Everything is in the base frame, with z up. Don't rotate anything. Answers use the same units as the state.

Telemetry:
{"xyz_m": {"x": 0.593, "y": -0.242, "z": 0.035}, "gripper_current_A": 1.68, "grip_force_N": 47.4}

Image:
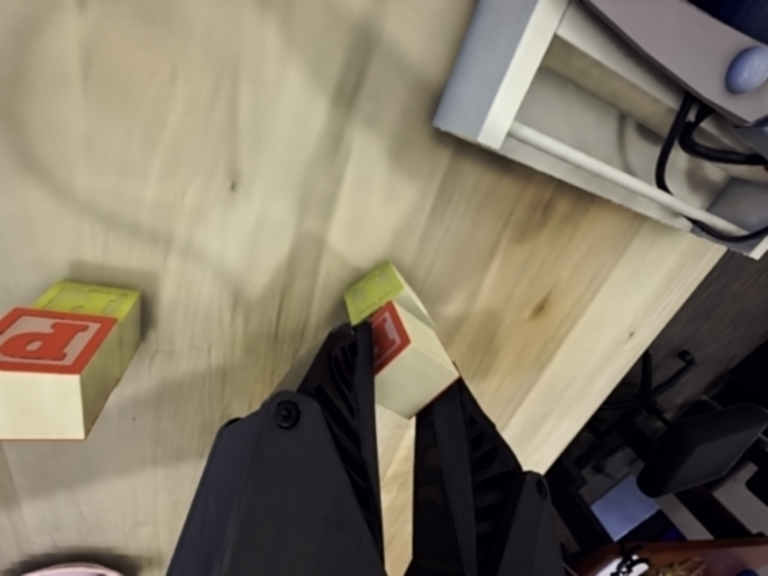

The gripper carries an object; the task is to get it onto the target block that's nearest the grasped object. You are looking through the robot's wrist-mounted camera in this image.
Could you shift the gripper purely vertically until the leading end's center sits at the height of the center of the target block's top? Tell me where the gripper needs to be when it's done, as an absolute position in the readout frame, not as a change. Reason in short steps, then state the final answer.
Now at {"x": 0.593, "y": -0.242, "z": 0.035}
Move by {"x": 0.000, "y": 0.000, "z": -0.006}
x: 0.593 + 0.000 = 0.593
y: -0.242 + 0.000 = -0.242
z: 0.035 - 0.006 = 0.029
Answer: {"x": 0.593, "y": -0.242, "z": 0.029}
